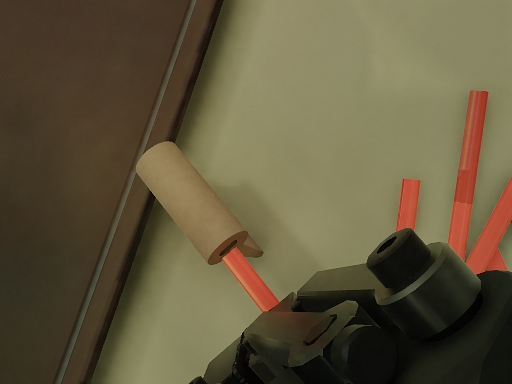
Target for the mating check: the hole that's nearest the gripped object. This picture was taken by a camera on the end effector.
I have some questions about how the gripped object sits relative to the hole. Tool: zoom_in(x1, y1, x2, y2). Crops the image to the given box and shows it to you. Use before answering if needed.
zoom_in(170, 220, 290, 340)
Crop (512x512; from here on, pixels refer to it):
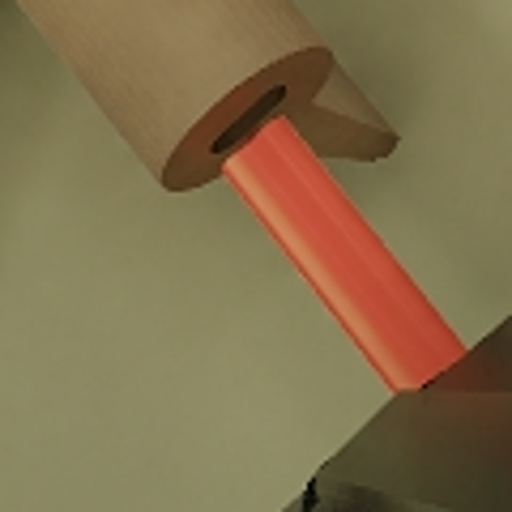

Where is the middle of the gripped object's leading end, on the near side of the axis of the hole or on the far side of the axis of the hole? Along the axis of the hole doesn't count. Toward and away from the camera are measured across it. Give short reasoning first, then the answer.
Leading end at (253, 144), hole at (248, 119)
Gap along the axis ≈ 3.2 mm
Pushed straight in, it lands at (228, 114)
Its miss has a component of 17.2 px to the near side
Scale that way ≈ 3.93 px/mm
Offset = 17.2 / 3.93 = 4.4 mm
So: near side

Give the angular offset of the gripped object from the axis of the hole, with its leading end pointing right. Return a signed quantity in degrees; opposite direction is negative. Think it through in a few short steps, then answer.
Leading end at (253, 144)
20 mm back along its center line: (410, 346)
If it were straight, that would be at (413, 343)
The difference has a component of 4.0 px left
At about 13.47 px/mm, that's 4.0 / 13.47 = 0.3 mm
Its tail end leans asin(0.3 / 20) = 1° that way, so its leading end points right
So: +1
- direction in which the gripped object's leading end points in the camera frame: [-0.60, -0.71, 0.35]
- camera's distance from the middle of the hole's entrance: 19.2 cm
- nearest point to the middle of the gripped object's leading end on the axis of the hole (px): (272, 149)
